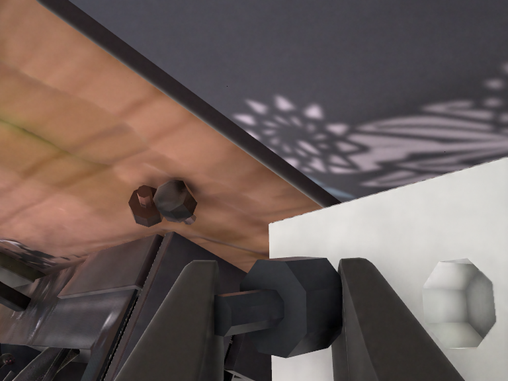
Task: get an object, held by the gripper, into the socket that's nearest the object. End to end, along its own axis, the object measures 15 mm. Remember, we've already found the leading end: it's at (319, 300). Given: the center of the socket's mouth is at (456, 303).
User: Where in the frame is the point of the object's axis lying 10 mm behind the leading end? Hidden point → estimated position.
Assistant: (253, 310)
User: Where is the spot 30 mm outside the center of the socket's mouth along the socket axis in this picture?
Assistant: (253, 300)
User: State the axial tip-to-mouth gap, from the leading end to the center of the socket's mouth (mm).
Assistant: 19.9
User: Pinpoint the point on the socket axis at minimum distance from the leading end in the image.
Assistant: (332, 301)
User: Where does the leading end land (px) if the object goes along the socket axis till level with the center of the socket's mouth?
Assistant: (441, 302)
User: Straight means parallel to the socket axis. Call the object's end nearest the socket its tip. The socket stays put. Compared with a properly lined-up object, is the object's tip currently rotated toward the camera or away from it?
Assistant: The tip is rotated 11° away from the camera.
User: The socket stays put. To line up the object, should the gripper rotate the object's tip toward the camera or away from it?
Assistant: Rotate the tip 11° toward the camera.
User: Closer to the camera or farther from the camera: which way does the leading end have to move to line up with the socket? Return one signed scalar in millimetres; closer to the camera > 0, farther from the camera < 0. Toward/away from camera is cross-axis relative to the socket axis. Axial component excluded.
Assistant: +2.3
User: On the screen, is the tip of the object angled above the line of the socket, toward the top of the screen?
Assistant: Yes
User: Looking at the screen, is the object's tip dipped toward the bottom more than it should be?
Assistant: No
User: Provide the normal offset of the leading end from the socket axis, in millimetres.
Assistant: 2.3
